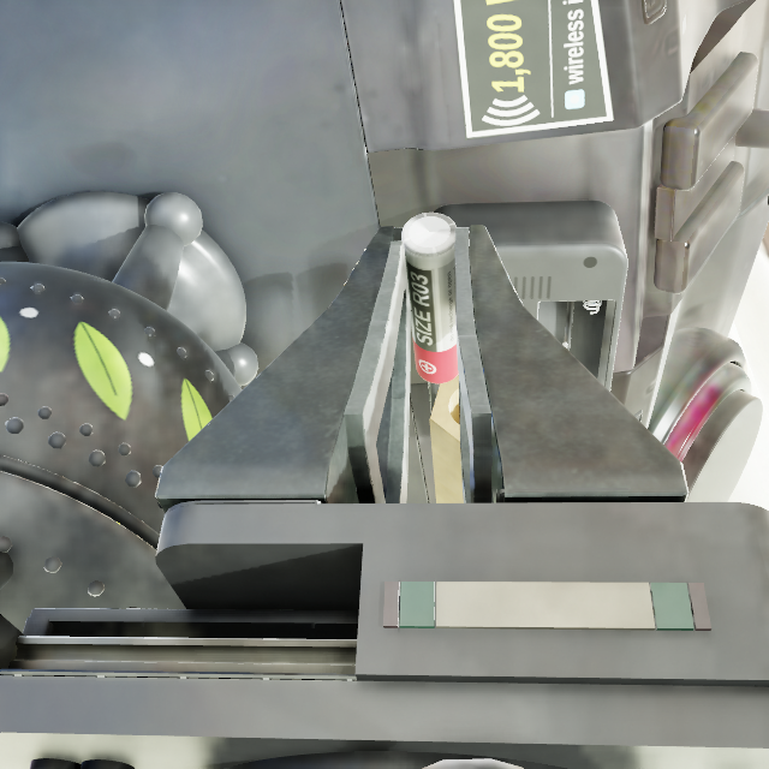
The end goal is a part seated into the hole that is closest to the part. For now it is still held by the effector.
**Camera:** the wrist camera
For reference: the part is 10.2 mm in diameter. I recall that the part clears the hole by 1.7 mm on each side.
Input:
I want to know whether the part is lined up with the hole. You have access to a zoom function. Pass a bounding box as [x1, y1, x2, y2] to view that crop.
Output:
[350, 240, 590, 480]
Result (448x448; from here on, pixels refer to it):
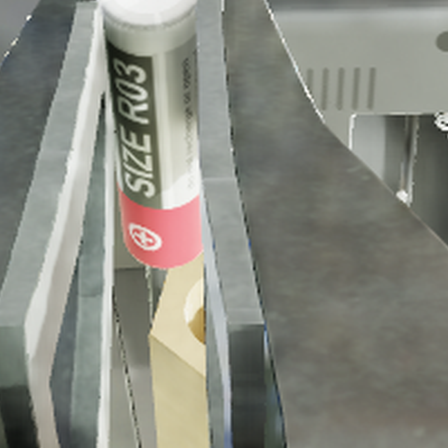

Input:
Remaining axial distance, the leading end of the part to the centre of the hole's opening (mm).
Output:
16.3 mm

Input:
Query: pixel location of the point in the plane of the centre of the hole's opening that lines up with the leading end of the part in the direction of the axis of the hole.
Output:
(171, 316)

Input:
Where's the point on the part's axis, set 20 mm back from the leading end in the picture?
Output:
(159, 138)

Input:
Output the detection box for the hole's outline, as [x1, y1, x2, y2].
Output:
[185, 266, 292, 355]

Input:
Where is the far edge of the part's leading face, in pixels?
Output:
(166, 206)

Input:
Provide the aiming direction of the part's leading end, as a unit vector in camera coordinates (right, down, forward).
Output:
[0.09, 0.54, 0.84]

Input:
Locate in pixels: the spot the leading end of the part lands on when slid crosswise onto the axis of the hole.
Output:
(238, 233)

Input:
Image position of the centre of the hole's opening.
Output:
(238, 309)

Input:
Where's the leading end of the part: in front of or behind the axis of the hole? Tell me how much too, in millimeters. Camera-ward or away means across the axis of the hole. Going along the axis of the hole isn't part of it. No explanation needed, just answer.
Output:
In front, 0.7 mm

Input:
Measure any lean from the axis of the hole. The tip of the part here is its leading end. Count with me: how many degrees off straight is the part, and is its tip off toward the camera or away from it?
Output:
2 degrees, away from the camera.

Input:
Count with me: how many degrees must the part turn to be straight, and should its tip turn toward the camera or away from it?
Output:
2 degrees, toward the camera.

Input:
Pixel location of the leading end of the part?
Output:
(167, 240)

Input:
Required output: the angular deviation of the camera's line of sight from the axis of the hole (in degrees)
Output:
34°

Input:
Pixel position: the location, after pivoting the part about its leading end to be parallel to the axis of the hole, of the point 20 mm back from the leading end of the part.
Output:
(160, 132)
